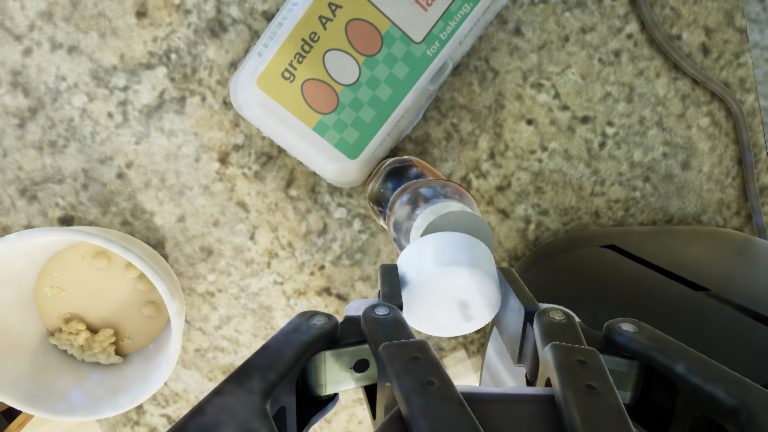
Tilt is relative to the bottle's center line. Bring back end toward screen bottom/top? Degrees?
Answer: Toward screen top, 20.4°
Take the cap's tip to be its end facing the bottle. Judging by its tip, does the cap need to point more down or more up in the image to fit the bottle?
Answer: down
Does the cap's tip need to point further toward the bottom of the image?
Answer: Yes
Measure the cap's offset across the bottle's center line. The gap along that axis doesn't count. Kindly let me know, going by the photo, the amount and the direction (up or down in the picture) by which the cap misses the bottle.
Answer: Down, 5 mm
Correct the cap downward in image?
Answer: No
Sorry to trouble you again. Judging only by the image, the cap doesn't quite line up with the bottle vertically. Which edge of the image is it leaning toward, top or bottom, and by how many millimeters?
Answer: Bottom, 5 mm
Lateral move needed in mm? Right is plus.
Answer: 8 mm
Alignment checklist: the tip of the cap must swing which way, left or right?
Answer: left
